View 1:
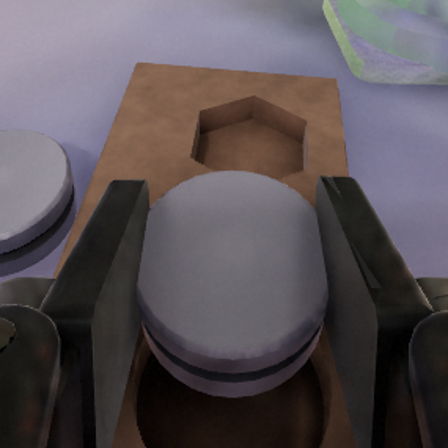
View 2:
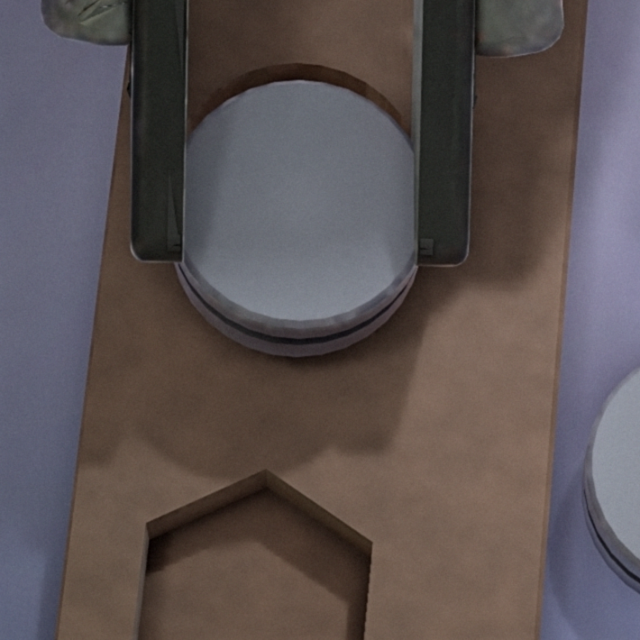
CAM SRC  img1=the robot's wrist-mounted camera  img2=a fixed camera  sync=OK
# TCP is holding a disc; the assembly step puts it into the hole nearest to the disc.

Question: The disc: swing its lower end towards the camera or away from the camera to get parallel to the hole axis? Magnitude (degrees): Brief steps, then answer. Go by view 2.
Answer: Lower end at [296, 238]
10 mm back along its center line: [298, 215]
If it were straight, that would be at [296, 214]
The difference has a component of 0.2 px towards the camera
At about 7.21 px/mm, that's 0.2 / 7.21 = 0.0 mm
Its rear end leans asin(0.0 / 10) = 0° that way
Answer: 0°
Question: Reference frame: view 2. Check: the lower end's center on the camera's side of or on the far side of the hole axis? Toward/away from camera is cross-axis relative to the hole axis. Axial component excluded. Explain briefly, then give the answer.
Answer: View 2: lower end at [296, 238], hole at [296, 182]
View 1: lower end at [232, 296], hole at [231, 375]
Let g be the gap along the axis, d the offset away from view 2's camera, and s the offset to the right in view 2
s ≈ -0.1 mm
In view 2 it looks -7.6 mm out along the axis: 0.32 g + 0.95 d = -7.6
In view 1 it looks 12.2 mm out along the axis: 0.37 g - 0.92 d - 0.11 s = 12.2
Solving: g = 7.1 mm, d = -10.4 mm
Answer: camera's side
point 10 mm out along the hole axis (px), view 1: [234, 349]
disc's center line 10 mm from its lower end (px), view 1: [232, 266]
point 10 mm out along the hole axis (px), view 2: [295, 158]
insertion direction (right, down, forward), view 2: [-0.06, 0.35, 0.93]
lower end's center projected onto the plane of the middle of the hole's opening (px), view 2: [297, 254]
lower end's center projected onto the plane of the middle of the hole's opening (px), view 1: [230, 315]
